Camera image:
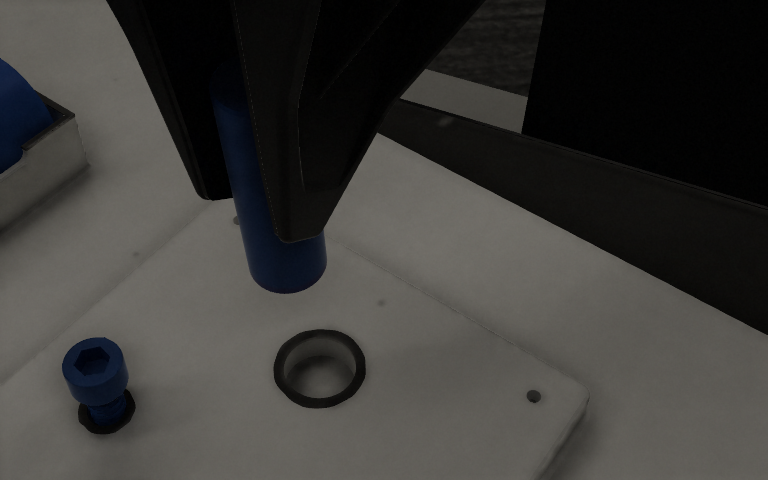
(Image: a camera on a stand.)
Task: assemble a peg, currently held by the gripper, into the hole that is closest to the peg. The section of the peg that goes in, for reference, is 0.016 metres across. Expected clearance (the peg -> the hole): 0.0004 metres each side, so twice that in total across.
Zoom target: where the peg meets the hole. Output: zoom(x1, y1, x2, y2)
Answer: zoom(160, 220, 410, 470)
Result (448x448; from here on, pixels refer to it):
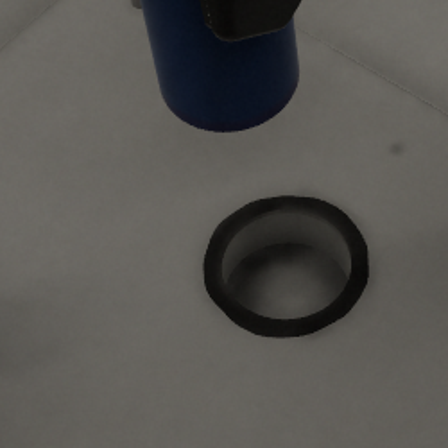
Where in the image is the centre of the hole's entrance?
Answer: (286, 263)
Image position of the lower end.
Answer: (229, 76)
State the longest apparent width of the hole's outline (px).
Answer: 130 px
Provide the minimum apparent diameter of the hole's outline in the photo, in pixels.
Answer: 110 px
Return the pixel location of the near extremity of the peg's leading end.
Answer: (232, 134)
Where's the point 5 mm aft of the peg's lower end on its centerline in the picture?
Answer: (225, 50)
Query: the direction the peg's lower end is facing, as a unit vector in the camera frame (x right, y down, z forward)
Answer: [0.02, 0.61, 0.79]
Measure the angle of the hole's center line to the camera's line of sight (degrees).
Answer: 33 degrees
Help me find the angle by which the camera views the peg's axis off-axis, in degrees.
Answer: 37 degrees
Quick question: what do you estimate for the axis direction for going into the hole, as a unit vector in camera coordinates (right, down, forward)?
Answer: [-0.03, 0.65, 0.76]
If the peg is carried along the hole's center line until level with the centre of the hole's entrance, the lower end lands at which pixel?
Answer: (243, 267)
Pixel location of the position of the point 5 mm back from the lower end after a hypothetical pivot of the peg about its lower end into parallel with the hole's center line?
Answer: (227, 48)
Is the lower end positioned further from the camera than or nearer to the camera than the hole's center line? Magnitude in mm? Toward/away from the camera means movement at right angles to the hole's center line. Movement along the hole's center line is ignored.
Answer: 0 mm
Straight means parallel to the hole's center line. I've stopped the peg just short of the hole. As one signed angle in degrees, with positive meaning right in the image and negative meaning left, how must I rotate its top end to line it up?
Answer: 3°
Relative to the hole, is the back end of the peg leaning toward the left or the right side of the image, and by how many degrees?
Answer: Toward the left side, 3 degrees
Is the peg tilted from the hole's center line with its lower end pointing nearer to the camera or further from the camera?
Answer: further
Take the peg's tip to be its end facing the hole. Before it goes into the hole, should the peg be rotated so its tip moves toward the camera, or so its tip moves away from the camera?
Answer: It should be rotated so its tip moves toward the camera.
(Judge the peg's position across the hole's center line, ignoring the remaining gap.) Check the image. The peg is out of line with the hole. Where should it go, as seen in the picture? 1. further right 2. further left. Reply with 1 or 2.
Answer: 1
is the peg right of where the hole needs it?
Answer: no
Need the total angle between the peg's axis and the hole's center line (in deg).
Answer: 4 degrees
